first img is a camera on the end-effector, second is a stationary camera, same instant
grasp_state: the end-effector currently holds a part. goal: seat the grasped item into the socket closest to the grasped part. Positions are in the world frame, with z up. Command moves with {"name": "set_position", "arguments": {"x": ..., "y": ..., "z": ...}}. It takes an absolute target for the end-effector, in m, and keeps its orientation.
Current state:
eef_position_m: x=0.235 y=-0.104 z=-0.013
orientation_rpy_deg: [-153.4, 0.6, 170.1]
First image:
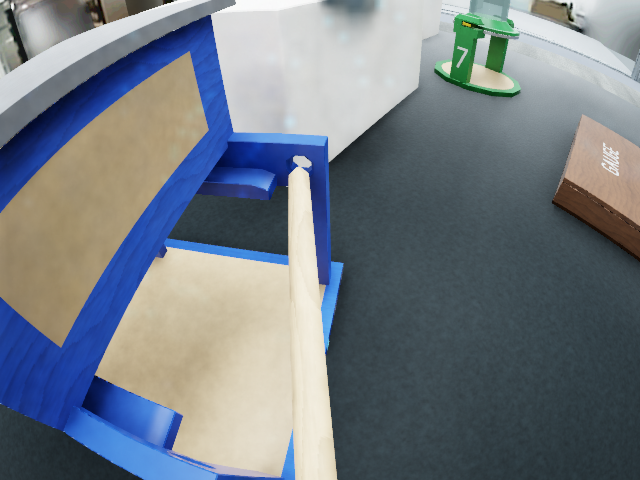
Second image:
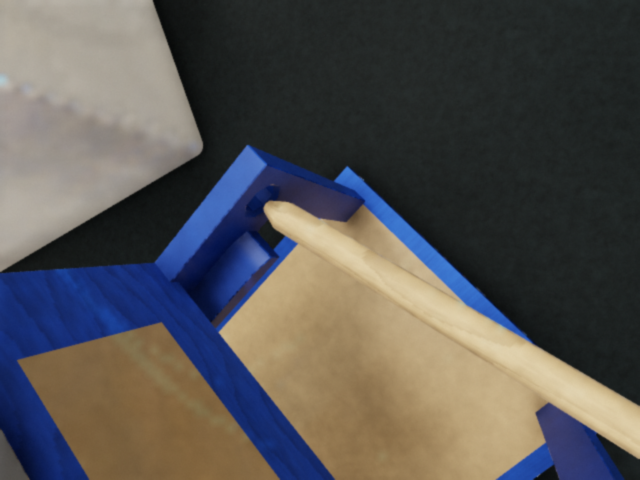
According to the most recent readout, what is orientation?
[-153.4, 0.6, 170.1]

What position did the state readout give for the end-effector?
x=0.235 y=-0.104 z=-0.013
